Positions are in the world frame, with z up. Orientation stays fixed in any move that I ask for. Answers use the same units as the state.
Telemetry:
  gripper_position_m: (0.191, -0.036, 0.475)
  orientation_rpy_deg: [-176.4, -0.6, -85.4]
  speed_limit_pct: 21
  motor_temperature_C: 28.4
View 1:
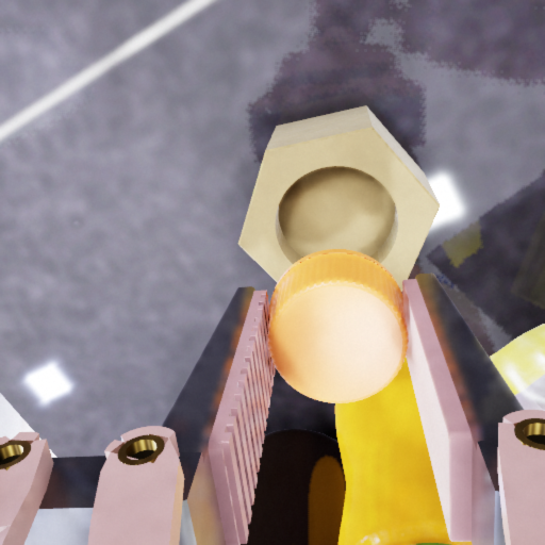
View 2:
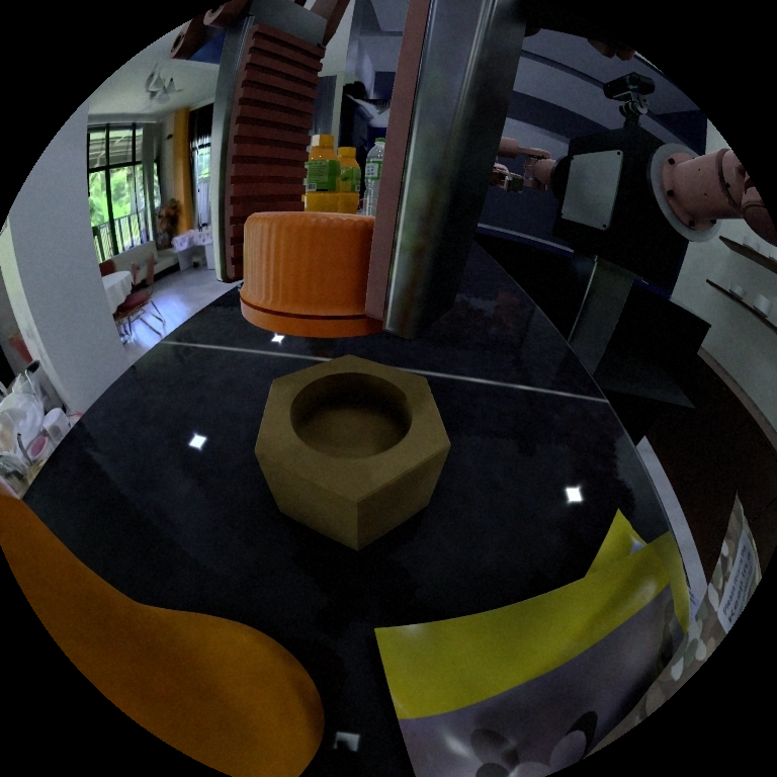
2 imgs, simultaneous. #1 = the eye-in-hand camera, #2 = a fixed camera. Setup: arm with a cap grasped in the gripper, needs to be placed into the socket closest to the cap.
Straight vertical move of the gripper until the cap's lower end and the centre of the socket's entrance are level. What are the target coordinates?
(0.191, -0.036, 0.440)

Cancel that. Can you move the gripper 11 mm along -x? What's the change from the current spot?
(-0.011, 0.000, 0.000)
